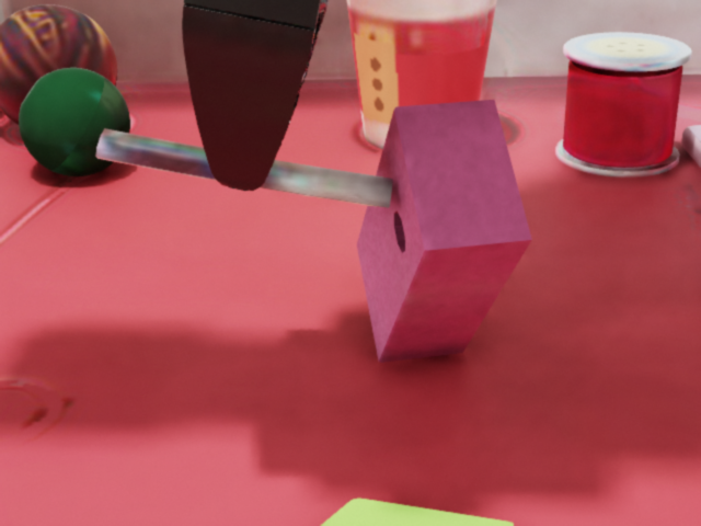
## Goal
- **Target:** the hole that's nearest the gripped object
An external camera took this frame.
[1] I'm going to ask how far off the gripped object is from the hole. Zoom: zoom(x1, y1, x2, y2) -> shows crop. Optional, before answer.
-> zoom(250, 100, 460, 310)
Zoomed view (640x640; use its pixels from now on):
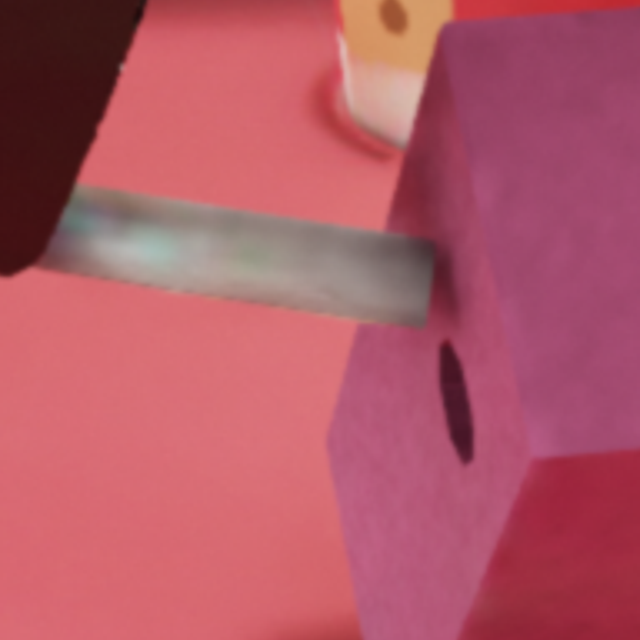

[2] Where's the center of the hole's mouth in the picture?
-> (455, 402)

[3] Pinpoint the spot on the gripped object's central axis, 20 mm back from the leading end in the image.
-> (188, 243)

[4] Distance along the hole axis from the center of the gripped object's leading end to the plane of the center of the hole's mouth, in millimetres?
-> 1.5 mm

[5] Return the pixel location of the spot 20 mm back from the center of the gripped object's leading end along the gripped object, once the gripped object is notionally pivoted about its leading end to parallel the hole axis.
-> (188, 307)

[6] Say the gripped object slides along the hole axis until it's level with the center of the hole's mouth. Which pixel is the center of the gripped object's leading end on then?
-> (448, 284)

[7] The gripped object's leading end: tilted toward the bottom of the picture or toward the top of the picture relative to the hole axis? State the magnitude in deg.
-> down, 15 degrees

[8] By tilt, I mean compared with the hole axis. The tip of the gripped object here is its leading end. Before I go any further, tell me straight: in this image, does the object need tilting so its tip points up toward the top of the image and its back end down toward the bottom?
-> Yes

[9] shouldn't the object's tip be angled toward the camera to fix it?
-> no

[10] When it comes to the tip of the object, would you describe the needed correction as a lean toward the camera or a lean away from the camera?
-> Away

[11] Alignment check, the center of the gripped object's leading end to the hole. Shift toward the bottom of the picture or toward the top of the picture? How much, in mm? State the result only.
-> down, 9.7 mm

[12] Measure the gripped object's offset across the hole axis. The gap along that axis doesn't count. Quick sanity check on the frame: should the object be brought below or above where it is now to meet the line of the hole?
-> Below
